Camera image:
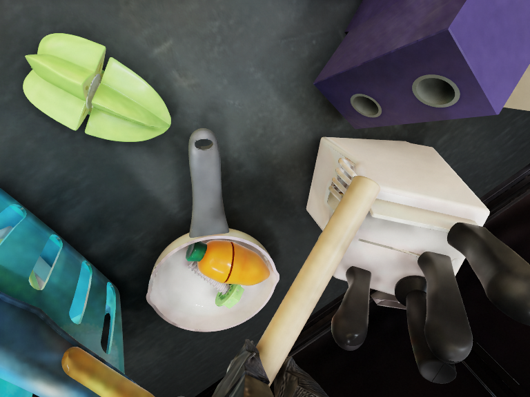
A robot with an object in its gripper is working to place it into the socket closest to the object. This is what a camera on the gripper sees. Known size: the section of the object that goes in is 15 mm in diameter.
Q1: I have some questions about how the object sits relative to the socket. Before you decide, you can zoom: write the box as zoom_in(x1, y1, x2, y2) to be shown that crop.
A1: zoom_in(260, 50, 530, 320)
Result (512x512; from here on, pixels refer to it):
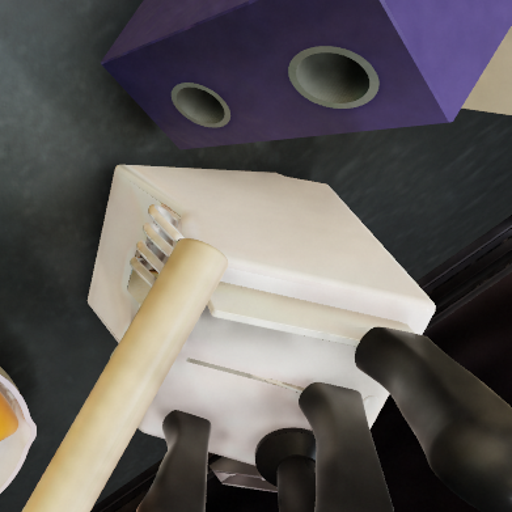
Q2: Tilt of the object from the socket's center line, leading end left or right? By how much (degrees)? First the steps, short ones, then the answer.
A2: Leading end at (204, 250)
50 mm back along its center line: (115, 410)
If it were straight, that would be at (105, 403)
The difference has a component of 11.8 px right
At about 3.93 px/mm, that's 11.8 / 3.93 = 3.0 mm
Its tail end leans asin(3.0 / 50) = 3° that way, so its leading end points left
Answer: left, 3°
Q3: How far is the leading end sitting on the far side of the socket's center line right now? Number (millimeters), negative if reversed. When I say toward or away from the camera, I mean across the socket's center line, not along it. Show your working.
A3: Leading end at (204, 250), socket at (331, 79)
Gap along the axis ≈ 56.8 mm
Pushed straight in, it lands at (310, 86)
Its miss has a component of 15.5 px away from the camera
Scale that way ≈ 2.59 px/mm
Offset = 15.5 / 2.59 = 6.0 mm
Answer: 6.0
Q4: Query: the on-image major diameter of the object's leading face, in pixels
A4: 56 px
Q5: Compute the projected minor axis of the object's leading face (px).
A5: 18 px
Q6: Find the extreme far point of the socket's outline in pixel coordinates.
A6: (318, 98)
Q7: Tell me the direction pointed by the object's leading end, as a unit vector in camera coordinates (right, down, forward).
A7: [0.51, -0.85, 0.10]
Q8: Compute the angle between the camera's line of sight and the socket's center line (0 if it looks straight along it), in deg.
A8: 52°
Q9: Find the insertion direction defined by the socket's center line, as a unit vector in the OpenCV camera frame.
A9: [0.56, -0.82, 0.08]
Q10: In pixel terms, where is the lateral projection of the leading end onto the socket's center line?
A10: (221, 250)
